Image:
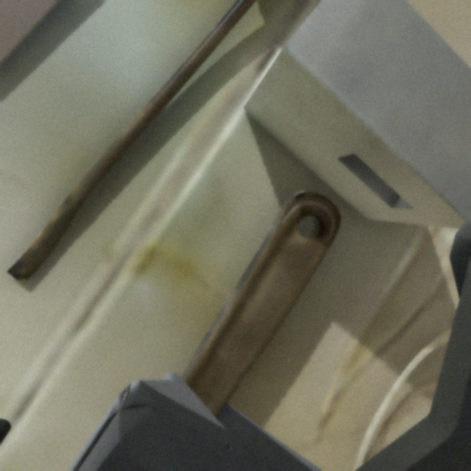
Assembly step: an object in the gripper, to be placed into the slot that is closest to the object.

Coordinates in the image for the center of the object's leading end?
[324, 197]

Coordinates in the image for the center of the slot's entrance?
[374, 182]

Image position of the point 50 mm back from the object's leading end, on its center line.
[251, 309]

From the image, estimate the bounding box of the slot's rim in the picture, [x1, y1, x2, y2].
[336, 153, 414, 209]

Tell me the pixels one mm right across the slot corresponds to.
3.1

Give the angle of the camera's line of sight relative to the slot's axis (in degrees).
71°

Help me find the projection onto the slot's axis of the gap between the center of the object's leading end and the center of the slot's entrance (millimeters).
11 mm

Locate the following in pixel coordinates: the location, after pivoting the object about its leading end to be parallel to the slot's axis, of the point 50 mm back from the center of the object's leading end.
[239, 302]

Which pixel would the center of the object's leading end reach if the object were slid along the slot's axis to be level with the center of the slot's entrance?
[342, 175]

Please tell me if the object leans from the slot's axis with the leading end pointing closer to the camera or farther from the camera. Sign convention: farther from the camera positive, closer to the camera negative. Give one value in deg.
-3

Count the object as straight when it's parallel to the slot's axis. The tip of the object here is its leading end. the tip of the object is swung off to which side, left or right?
left

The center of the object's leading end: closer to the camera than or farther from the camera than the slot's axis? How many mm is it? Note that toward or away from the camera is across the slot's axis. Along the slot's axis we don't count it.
Farther, 13 mm

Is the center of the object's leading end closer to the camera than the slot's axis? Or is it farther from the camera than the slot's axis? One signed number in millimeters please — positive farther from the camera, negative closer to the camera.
13

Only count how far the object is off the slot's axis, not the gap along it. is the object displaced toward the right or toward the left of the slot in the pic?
toward the left

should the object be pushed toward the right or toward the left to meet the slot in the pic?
toward the right

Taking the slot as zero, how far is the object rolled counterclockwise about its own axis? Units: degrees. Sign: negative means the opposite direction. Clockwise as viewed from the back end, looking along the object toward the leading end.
0

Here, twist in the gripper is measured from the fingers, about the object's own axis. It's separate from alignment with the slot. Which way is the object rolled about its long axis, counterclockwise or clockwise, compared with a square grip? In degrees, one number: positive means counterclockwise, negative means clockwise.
-1
